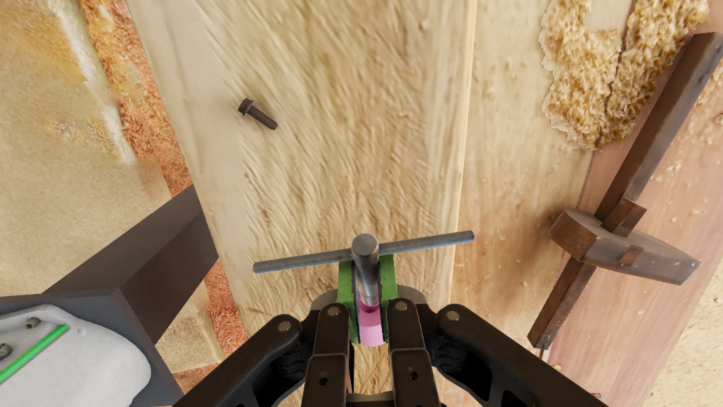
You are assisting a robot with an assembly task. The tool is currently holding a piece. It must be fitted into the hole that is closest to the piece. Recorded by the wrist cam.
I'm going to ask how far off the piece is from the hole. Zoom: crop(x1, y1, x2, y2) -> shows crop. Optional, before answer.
crop(320, 230, 430, 340)
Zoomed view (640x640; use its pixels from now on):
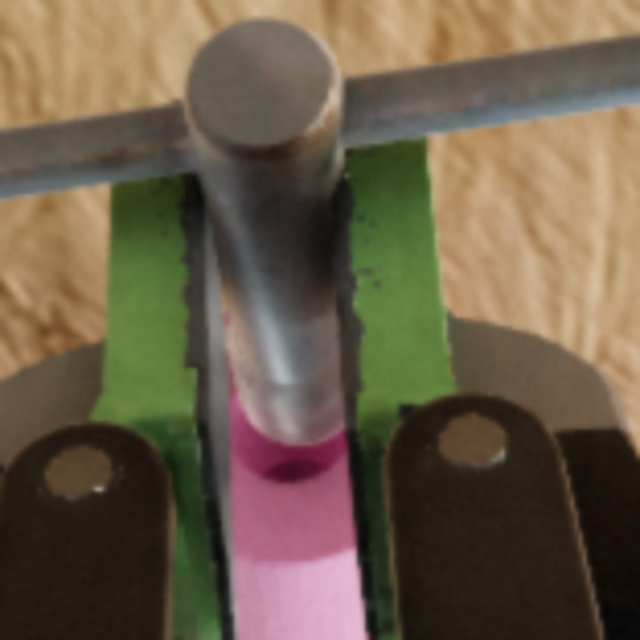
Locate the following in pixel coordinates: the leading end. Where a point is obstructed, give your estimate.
[299, 384]
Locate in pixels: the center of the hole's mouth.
[289, 421]
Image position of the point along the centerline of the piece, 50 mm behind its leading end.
[277, 215]
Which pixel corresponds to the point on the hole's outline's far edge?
[282, 363]
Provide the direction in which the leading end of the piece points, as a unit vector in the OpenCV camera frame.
[0.07, 0.57, 0.82]
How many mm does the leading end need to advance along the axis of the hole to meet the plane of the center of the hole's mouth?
8.3 mm
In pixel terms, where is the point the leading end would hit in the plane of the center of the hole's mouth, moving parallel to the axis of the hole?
[303, 421]
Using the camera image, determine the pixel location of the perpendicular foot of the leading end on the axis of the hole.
[284, 384]
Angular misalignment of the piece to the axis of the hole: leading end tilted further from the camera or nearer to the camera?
Further
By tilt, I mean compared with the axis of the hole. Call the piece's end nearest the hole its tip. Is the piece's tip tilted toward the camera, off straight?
No.
